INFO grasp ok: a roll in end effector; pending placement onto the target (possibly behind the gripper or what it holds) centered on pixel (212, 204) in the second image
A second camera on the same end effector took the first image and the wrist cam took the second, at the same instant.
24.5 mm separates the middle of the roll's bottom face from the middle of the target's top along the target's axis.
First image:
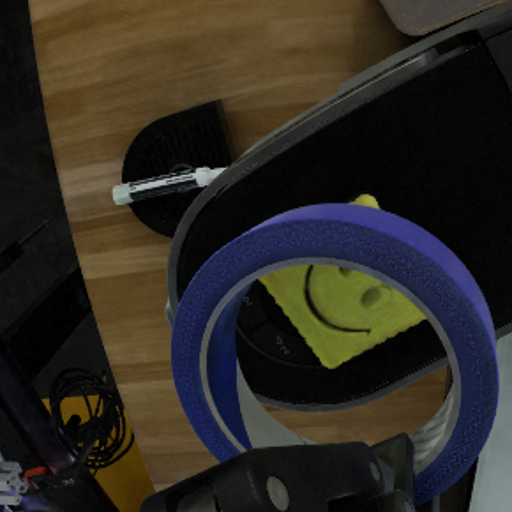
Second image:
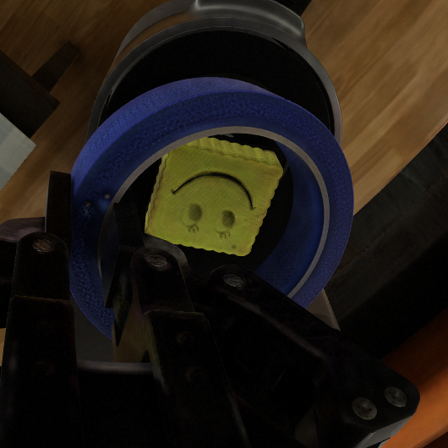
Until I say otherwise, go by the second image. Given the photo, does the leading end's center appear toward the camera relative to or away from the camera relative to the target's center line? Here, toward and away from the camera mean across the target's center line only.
Toward

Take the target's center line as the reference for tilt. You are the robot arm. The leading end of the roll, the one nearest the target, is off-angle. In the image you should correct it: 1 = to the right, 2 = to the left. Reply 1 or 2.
1

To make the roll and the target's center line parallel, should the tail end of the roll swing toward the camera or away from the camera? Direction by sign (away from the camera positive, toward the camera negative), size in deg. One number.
4

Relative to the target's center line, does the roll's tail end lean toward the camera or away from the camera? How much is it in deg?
4° toward

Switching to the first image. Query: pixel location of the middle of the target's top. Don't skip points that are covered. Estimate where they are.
[348, 291]

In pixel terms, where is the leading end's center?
[341, 355]

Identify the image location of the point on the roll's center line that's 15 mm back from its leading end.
[331, 375]

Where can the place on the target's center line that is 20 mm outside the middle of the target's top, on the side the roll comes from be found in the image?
[349, 315]

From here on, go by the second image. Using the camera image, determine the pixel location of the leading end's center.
[201, 214]

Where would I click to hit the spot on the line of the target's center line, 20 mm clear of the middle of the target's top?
[217, 230]

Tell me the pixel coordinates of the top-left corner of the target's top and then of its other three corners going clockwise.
[169, 139], [286, 166], [248, 258], [142, 238]

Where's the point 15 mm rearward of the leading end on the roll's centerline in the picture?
[213, 233]

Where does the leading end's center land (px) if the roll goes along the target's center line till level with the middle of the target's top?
[197, 182]

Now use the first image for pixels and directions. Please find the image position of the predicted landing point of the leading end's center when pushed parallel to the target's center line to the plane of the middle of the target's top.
[341, 322]

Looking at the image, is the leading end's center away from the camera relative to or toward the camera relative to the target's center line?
Away

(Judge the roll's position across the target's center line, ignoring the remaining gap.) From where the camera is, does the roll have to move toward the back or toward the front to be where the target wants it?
front
